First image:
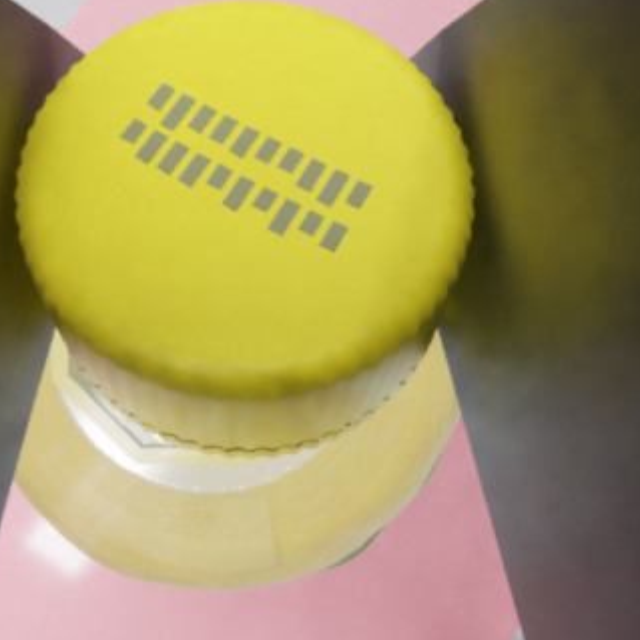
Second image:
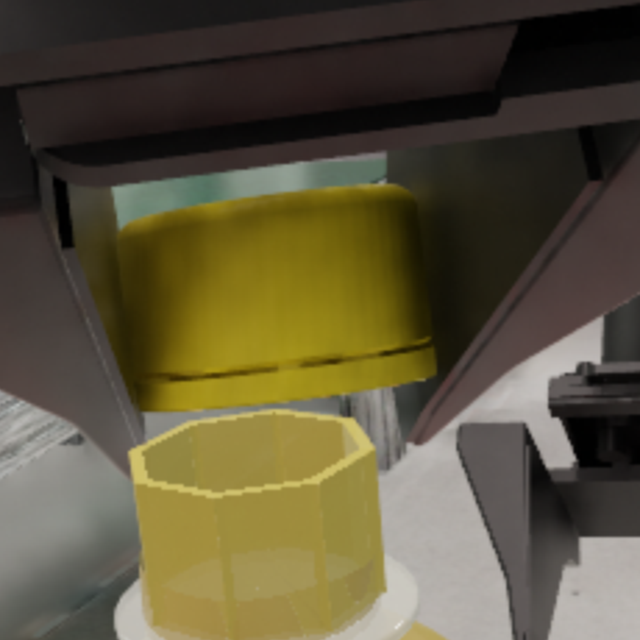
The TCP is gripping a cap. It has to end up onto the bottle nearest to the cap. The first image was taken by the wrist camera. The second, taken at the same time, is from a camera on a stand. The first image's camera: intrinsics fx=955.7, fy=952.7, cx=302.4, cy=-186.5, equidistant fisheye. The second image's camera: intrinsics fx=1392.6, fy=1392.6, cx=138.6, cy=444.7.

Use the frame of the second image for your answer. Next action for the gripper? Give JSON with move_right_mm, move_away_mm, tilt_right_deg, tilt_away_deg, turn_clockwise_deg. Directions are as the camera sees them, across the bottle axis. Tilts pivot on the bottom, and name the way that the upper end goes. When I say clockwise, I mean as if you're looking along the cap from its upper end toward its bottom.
{"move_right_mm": -4.4, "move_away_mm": -4.5, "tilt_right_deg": 1, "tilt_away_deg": -14, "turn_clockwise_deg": 0}
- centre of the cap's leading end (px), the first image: (247, 277)
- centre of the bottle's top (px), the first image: (192, 328)
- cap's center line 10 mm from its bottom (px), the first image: (245, 229)
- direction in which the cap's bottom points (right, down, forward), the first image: [-0.04, 0.76, 0.65]
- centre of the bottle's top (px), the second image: (248, 449)
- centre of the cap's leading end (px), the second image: (284, 391)
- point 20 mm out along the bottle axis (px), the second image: (227, 261)
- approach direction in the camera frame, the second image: [0.13, 0.94, 0.32]
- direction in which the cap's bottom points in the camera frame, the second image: [0.13, 0.99, 0.09]
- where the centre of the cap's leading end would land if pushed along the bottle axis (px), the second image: (288, 431)
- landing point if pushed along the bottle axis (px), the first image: (248, 284)
